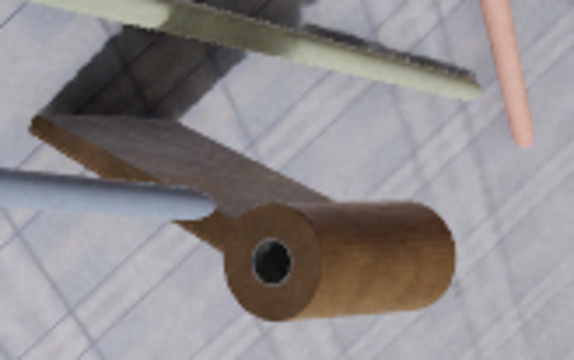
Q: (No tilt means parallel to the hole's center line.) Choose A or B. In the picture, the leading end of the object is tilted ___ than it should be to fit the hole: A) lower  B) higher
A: A
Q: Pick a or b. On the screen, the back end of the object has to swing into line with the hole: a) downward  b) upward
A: a
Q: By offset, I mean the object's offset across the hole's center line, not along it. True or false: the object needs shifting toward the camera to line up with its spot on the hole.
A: False
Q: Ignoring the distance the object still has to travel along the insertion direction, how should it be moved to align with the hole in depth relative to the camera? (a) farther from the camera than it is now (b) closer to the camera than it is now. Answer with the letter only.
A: a
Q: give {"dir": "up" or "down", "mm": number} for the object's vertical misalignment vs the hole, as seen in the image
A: {"dir": "up", "mm": 9}
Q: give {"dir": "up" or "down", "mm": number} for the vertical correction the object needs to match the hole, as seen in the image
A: {"dir": "down", "mm": 9}
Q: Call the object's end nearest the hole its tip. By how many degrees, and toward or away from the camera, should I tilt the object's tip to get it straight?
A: 3.6 degrees, away from the camera.
